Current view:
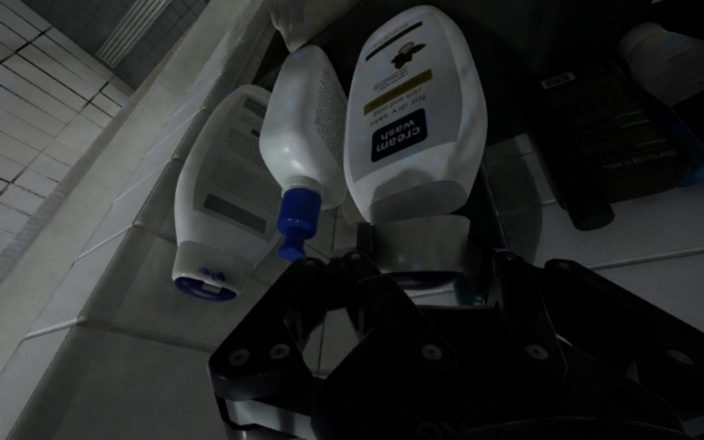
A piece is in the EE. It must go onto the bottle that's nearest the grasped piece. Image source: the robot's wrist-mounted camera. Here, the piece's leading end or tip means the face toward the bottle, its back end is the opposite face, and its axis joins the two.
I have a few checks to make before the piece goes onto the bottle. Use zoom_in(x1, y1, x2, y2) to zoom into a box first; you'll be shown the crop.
zoom_in(280, 100, 500, 320)
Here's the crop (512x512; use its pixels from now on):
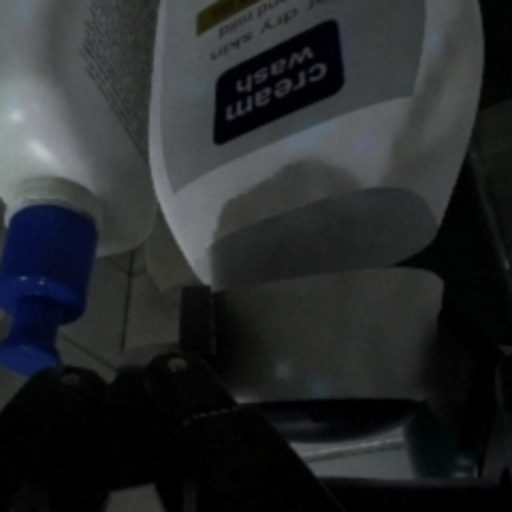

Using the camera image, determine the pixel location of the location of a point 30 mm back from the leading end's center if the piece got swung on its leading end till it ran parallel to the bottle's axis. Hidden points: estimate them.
(317, 411)

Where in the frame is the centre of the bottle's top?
(308, 251)

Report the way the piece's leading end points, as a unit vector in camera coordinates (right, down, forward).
[0.01, -0.97, 0.26]

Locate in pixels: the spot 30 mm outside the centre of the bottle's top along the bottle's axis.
(316, 359)

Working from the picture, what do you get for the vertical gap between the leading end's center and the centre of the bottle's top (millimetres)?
11 mm

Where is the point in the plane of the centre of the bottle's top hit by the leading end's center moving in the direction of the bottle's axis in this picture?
(307, 257)

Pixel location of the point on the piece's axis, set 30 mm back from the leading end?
(316, 422)

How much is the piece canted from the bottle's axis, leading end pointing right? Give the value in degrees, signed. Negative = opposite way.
1

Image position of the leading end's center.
(310, 294)

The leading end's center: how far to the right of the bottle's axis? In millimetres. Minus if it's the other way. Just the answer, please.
0

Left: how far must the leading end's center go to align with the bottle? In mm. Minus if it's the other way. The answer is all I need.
0

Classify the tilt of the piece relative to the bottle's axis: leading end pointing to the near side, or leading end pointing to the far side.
near side

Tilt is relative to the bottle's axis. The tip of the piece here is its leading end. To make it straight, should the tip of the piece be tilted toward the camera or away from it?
The tip should be tilted 20° away from the camera.

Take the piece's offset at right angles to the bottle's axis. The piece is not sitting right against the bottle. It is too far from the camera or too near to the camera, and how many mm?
Too far from the camera, by 2 mm.

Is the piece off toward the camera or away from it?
away
